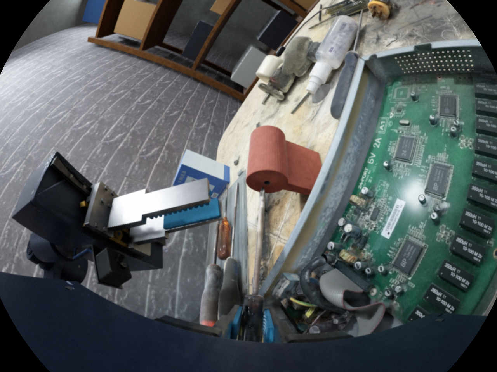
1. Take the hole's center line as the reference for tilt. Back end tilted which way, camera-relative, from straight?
Away from the camera.
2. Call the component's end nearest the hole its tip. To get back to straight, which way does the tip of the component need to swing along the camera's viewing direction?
Away from the camera
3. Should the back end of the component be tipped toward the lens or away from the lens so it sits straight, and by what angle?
Toward the lens, 3.6°
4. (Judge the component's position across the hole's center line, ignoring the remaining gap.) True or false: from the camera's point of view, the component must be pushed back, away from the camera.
False
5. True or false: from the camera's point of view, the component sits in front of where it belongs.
False
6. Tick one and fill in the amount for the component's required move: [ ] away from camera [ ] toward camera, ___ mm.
Toward camera, 3.1 mm
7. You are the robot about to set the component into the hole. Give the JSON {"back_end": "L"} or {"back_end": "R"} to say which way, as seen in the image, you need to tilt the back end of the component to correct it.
{"back_end": "R"}
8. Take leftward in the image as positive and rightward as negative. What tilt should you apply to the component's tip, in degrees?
1.5°
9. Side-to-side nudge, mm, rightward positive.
3.7 mm
